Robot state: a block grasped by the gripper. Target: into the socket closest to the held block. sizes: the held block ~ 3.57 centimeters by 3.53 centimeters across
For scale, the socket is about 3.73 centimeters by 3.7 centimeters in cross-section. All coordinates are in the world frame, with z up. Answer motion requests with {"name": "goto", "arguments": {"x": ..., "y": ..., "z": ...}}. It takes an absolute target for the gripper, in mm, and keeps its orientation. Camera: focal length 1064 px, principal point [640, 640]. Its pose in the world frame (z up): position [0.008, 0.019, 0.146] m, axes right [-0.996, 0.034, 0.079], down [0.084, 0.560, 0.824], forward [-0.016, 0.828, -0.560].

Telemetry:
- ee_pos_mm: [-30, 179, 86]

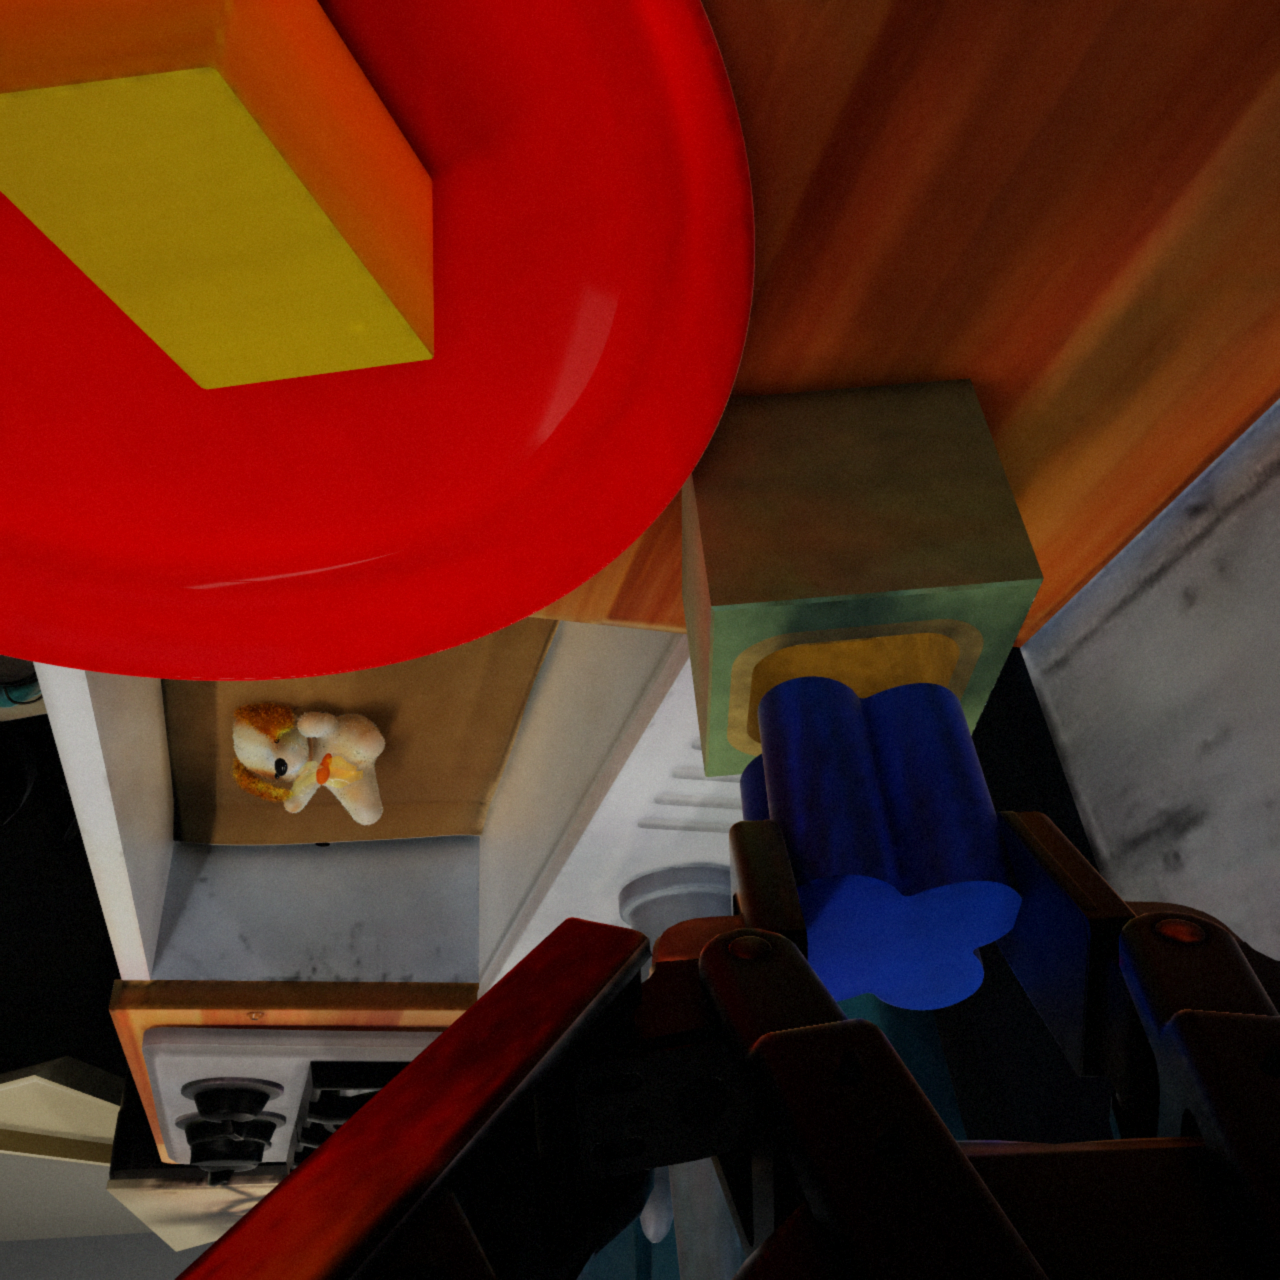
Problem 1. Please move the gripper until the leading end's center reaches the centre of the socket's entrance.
{"name": "goto", "arguments": {"x": -33, "y": 181, "z": 74}}
